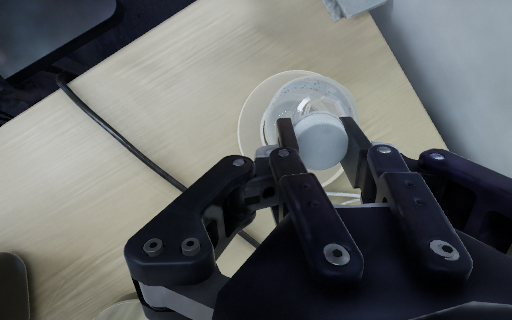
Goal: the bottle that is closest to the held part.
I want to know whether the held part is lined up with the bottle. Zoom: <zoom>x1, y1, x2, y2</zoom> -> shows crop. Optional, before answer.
<zoom>270, 70, 400, 200</zoom>
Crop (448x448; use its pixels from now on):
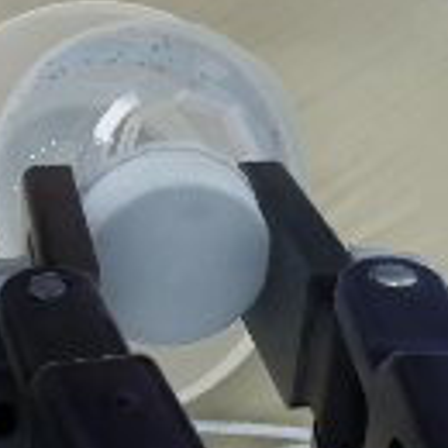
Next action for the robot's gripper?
Swing the held part's back end 28 degrees up in the image, pivoting on its leading end. Move the held part 7 mm right and 11 mm up in the image. Then guide it straight on.
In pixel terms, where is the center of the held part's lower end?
(159,228)
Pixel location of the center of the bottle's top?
(190,162)
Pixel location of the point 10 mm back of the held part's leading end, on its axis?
(172,261)
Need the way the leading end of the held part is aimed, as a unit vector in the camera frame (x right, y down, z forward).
[-0.02, -0.53, 0.85]
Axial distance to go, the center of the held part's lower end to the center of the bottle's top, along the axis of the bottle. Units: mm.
Unclear from nearly end-on: probably 0 to 16 mm. A side view would help.
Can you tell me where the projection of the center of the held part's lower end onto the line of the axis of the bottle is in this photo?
(207,155)
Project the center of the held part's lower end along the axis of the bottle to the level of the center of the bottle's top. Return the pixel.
(145,229)
